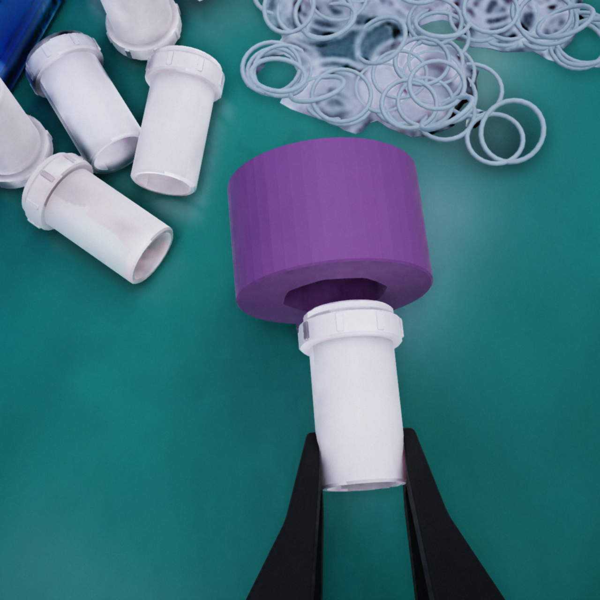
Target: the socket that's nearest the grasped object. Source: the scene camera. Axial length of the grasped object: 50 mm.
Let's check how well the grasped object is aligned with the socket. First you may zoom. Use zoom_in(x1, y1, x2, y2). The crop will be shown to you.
zoom_in(220, 140, 590, 510)
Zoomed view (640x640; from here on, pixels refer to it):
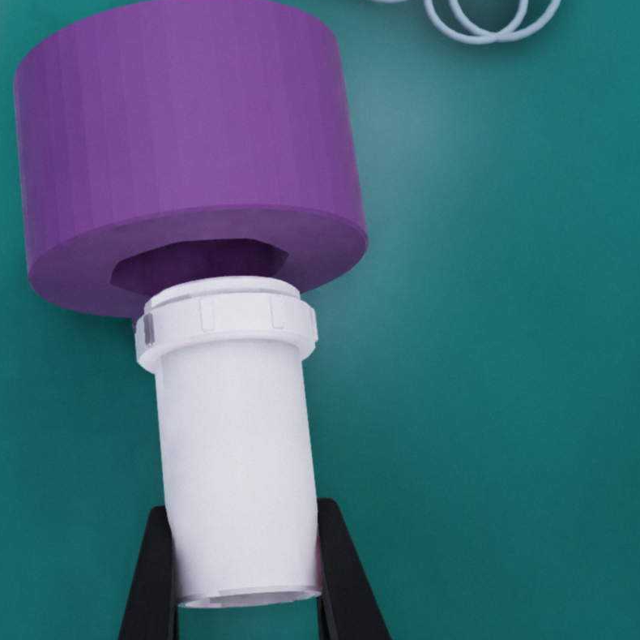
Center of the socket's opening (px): (198, 269)
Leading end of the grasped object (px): (221, 298)
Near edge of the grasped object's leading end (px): (219, 275)
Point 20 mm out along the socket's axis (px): (211, 380)
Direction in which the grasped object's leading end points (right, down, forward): [-0.07, -0.95, 0.31]
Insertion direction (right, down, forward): [-0.10, -0.95, 0.30]
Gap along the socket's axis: 7.0 mm
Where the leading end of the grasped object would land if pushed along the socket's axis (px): (217, 259)
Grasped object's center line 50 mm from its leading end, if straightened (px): (257, 596)

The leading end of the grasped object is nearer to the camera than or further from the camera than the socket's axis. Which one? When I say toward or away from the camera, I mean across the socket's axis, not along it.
Nearer

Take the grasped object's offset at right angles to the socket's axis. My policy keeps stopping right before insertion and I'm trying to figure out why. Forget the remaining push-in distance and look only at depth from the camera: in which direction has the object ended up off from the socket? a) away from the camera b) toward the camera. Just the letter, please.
b
